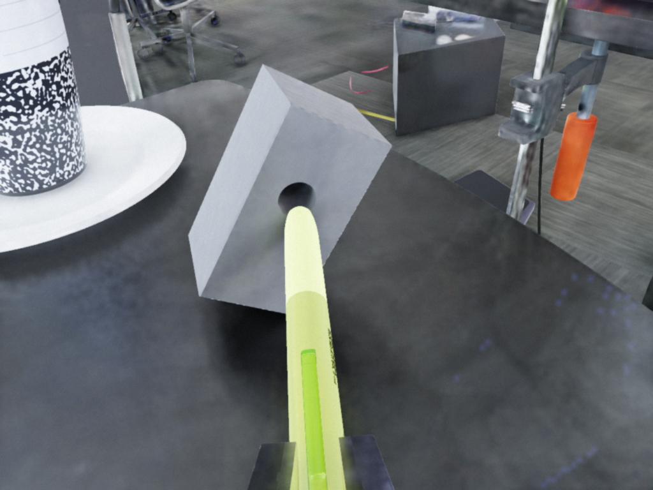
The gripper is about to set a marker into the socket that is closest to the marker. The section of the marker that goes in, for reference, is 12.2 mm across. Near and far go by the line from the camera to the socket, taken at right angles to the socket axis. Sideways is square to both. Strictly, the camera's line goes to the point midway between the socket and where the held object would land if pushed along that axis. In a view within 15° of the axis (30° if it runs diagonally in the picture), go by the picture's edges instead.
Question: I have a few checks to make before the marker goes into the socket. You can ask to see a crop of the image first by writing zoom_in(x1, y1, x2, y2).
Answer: zoom_in(230, 140, 390, 300)
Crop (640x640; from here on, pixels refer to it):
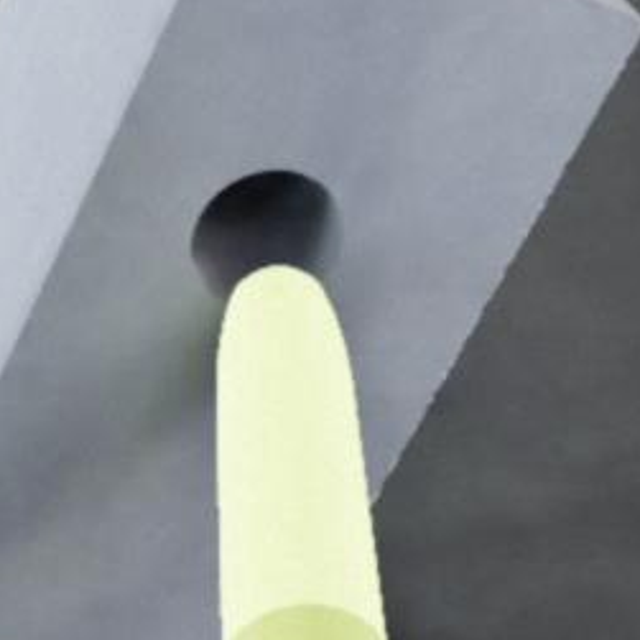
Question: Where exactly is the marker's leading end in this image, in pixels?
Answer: (278, 302)
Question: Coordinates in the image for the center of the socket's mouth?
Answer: (267, 240)
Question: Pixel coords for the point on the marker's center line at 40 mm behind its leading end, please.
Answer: (298, 573)
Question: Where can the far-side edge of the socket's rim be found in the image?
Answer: (297, 298)
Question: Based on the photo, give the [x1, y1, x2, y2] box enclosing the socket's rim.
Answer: [191, 170, 343, 308]
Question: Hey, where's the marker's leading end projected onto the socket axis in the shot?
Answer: (273, 251)
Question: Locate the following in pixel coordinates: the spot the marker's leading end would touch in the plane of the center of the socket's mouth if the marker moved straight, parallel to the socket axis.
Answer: (272, 290)
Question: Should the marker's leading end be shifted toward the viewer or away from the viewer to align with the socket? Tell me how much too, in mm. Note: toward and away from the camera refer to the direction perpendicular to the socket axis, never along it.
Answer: toward, 5.2 mm
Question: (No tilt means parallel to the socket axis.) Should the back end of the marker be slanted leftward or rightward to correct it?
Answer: It should be slanted rightward.
